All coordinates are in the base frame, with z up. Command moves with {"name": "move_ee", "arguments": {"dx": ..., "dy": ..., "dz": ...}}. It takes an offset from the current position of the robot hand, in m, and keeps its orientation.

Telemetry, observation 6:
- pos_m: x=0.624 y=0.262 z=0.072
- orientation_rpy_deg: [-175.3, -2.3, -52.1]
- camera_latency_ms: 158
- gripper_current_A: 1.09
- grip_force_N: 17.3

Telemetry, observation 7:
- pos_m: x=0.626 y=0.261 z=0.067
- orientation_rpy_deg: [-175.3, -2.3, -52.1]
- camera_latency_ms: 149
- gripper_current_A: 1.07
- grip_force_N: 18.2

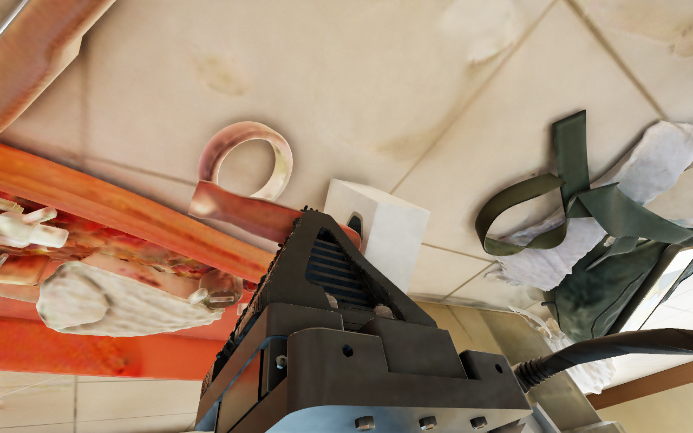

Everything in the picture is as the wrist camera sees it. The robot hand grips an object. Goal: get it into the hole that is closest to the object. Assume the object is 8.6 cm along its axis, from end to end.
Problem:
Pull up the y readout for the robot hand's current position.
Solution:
0.261
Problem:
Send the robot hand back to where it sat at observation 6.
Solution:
{"name": "move_ee", "arguments": {"dx": -0.002, "dy": 0.001, "dz": 0.005}}
